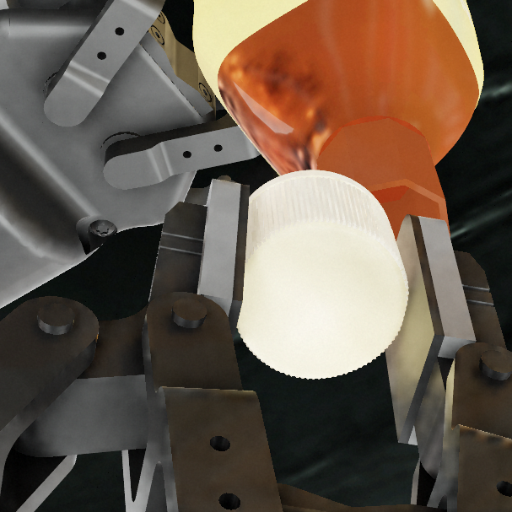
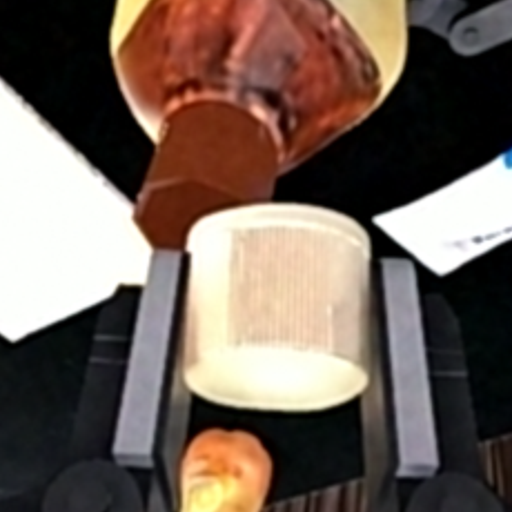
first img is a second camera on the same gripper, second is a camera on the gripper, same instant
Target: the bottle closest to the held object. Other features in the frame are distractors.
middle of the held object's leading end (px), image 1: (312, 245)
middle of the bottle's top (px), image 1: (389, 230)
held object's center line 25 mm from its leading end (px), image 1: (321, 303)
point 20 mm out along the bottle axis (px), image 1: (408, 300)
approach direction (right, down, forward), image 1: [-0.09, -0.54, 0.84]
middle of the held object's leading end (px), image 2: (279, 244)
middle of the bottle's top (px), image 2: (197, 225)
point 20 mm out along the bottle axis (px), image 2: (172, 309)
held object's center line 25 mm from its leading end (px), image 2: (275, 383)
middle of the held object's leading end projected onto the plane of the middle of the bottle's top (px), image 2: (282, 226)
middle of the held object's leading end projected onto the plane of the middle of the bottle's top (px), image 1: (309, 230)
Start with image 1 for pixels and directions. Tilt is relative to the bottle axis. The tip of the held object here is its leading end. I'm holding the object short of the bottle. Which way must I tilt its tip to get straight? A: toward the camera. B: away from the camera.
A
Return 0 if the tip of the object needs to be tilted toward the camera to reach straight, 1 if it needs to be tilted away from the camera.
0
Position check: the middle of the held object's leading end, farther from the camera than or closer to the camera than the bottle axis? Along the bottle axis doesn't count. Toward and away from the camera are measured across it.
closer
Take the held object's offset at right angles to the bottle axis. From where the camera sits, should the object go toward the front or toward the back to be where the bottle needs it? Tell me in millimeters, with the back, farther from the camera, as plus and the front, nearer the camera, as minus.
+4.1 mm
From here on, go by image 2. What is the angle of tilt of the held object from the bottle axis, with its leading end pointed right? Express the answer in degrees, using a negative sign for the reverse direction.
-8
